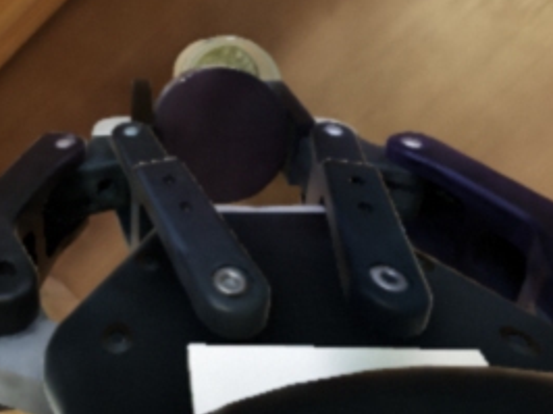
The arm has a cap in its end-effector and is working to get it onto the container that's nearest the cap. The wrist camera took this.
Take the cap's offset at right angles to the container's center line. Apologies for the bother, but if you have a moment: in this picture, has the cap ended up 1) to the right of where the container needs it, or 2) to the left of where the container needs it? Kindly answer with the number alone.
2

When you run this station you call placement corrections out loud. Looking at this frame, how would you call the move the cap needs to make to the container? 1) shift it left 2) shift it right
2

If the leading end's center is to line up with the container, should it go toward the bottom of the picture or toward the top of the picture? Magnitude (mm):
12.0 mm up

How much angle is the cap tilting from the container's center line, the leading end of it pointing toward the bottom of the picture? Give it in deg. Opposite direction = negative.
-2
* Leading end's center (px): [213, 128]
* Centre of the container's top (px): [231, 87]
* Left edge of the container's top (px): [182, 87]
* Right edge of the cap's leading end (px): [278, 128]
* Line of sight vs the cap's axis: 16°

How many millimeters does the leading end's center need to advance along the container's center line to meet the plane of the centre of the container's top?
Hard to tell from nearly end-on: probably 16 to 35 mm. A look from the side would settle it.
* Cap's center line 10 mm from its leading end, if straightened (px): [216, 134]
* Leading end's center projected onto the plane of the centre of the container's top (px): [207, 117]
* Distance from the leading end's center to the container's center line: 15.3 mm
